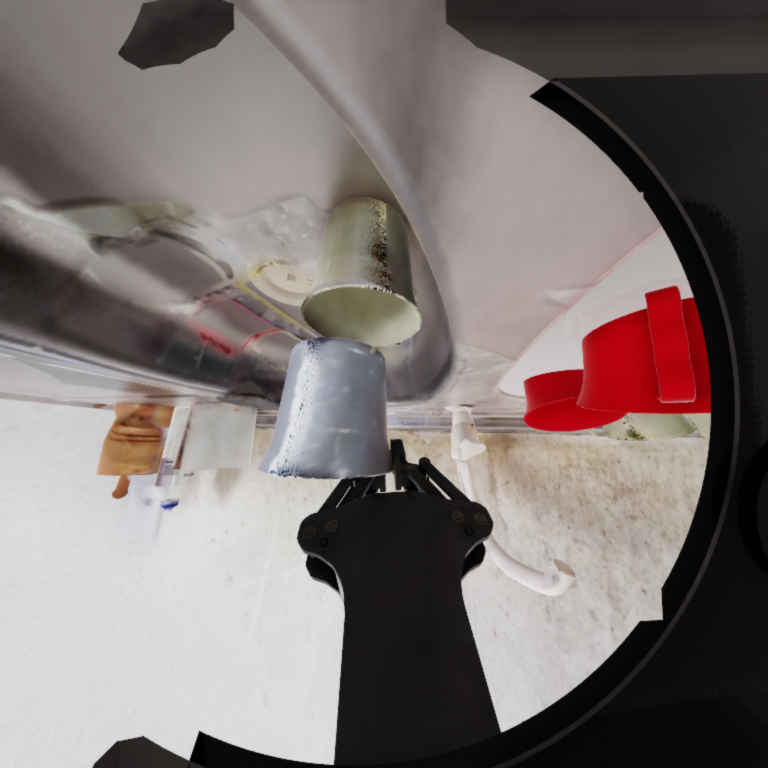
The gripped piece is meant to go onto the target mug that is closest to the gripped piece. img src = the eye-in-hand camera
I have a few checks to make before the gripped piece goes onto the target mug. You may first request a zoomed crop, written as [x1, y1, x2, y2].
[220, 190, 520, 490]
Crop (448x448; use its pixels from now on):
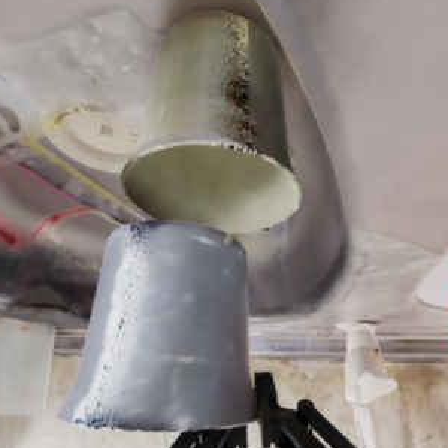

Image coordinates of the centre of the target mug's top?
(213, 199)

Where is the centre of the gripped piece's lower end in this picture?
(180, 241)

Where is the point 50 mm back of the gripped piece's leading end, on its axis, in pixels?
(172, 338)

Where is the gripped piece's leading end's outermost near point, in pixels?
(179, 217)

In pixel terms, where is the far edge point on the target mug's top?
(207, 234)

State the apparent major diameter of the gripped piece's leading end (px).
122 px

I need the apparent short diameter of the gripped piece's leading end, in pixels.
41 px

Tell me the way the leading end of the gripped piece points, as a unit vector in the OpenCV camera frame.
[0.03, -0.98, 0.21]

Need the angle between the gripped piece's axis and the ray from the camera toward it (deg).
71°

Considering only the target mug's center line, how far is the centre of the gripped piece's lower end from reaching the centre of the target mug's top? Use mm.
20 mm

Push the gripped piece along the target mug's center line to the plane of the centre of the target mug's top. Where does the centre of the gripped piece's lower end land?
(183, 207)

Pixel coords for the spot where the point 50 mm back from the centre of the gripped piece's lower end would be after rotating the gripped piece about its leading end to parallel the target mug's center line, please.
(172, 338)

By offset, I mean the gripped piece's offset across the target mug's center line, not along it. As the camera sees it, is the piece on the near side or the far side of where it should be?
the far side

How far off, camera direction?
11 mm too far from the camera.

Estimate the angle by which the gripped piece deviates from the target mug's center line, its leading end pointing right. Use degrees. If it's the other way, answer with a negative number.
0
